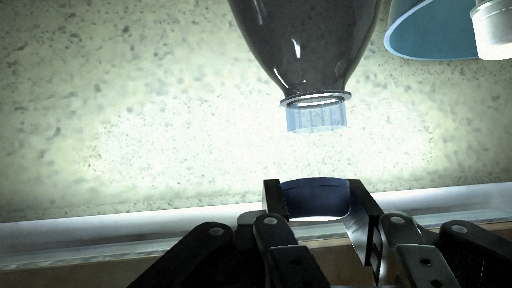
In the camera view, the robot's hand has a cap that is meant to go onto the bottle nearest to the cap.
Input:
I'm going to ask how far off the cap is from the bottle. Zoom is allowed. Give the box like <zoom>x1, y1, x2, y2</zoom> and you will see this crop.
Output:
<zoom>220, 80, 370, 230</zoom>
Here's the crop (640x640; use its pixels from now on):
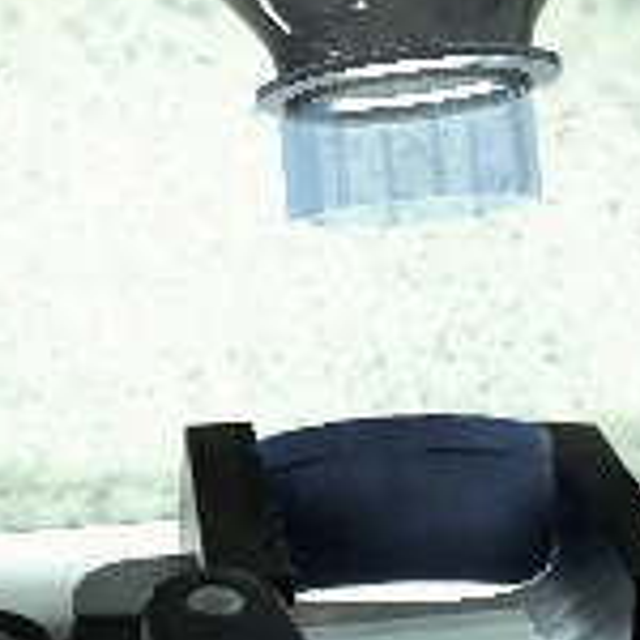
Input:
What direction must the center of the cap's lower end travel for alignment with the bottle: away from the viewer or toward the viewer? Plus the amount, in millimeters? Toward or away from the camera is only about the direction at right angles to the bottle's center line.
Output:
Hard to tell from this view: somewhere between 10.0 mm toward and 8.0 mm away. A closer look or another angle would help.
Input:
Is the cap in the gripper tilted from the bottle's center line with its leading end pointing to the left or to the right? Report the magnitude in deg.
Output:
0°
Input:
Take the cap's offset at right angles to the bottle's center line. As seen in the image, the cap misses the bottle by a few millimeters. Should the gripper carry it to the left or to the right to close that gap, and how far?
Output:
To the right, 4.4 mm
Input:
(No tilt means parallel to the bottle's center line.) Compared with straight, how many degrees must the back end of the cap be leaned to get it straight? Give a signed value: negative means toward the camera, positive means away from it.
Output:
+12°
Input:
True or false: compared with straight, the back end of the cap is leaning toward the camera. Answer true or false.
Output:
true
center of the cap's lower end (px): (393, 445)
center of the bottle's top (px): (416, 214)
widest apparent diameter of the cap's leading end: 306 px
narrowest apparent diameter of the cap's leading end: 56 px
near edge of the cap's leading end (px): (389, 414)
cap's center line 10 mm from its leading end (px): (401, 540)
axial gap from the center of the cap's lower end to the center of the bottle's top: 23.9 mm
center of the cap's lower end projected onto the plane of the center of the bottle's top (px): (375, 219)
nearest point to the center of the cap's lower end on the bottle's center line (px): (435, 442)
